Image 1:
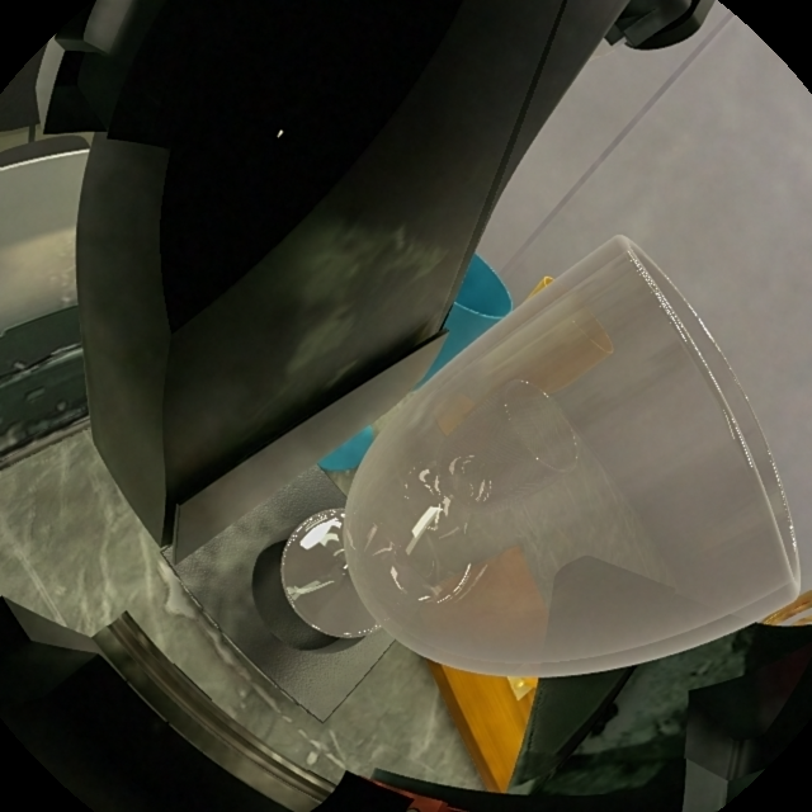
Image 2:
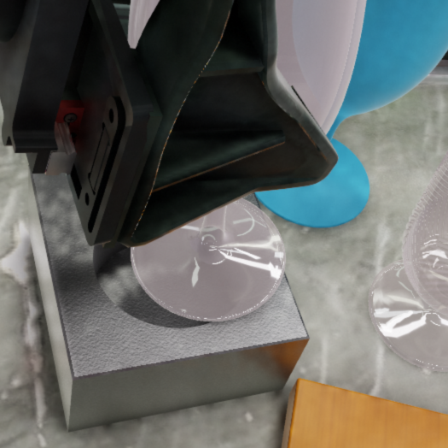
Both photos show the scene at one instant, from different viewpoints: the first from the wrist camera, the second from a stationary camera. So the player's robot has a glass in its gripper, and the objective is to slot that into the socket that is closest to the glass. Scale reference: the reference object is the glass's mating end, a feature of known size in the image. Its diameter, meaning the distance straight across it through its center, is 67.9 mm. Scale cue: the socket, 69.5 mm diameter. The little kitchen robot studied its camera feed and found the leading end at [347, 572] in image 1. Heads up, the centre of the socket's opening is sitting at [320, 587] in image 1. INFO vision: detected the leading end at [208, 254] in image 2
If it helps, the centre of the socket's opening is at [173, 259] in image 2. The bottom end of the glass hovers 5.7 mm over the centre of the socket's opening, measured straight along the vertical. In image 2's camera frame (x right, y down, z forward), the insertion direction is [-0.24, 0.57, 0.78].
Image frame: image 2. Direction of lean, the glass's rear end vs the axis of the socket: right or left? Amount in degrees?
4° left
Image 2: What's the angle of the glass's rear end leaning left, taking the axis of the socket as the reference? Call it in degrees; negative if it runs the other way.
4
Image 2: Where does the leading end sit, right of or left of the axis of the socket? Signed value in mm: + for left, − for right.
-14
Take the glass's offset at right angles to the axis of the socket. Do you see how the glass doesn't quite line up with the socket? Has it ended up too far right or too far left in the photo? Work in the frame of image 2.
It's ended up too far right.
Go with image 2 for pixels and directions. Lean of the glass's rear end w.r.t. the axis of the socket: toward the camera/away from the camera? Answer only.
toward
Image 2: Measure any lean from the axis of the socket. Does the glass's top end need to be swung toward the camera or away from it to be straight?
The top end needs to be swung away from the camera.
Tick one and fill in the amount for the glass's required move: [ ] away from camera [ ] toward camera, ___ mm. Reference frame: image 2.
Toward camera, 3 mm
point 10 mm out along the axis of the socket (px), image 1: [326, 585]
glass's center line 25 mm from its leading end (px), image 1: [364, 567]
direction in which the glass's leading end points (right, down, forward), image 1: [-0.46, 0.49, 0.74]
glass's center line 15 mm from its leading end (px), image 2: [212, 235]
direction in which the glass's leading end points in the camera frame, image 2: [-0.17, 0.54, 0.82]
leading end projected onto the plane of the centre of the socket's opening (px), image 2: [206, 261]
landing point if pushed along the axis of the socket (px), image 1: [343, 574]
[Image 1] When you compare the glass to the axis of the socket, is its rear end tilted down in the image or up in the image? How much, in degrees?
3° down
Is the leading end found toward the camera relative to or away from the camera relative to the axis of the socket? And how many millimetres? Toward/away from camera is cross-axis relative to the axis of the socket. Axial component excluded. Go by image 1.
15 mm away
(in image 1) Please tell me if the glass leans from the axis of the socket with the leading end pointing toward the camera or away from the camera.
away
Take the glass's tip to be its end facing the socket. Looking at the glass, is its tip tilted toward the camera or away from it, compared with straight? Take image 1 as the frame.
away
